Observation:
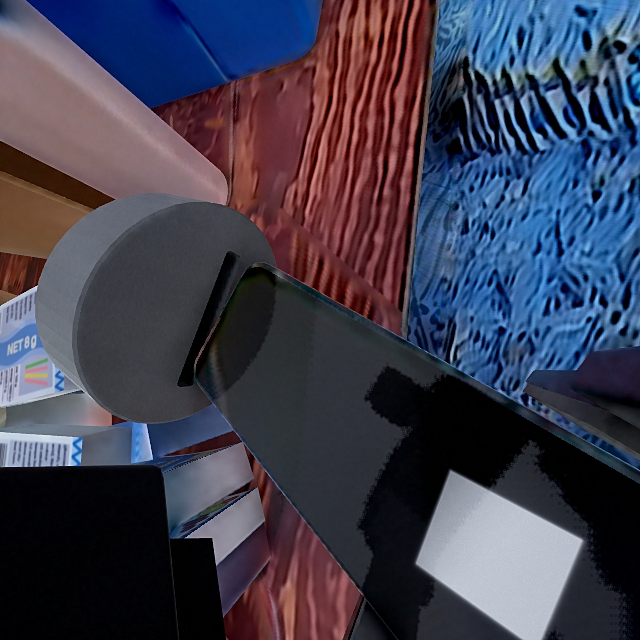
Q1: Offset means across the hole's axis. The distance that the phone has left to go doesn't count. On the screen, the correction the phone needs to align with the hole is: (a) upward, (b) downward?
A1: (b) downward
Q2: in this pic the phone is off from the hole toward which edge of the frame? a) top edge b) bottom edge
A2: a
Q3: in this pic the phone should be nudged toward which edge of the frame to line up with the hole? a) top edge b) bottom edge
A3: b
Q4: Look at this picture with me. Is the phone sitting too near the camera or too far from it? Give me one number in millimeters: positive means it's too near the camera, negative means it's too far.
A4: -1 mm
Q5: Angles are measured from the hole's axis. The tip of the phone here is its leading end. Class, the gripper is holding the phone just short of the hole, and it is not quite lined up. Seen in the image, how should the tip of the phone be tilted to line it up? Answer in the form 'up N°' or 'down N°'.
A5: down 13°
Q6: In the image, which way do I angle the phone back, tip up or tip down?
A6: Tip down
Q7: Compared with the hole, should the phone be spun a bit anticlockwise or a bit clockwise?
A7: clockwise
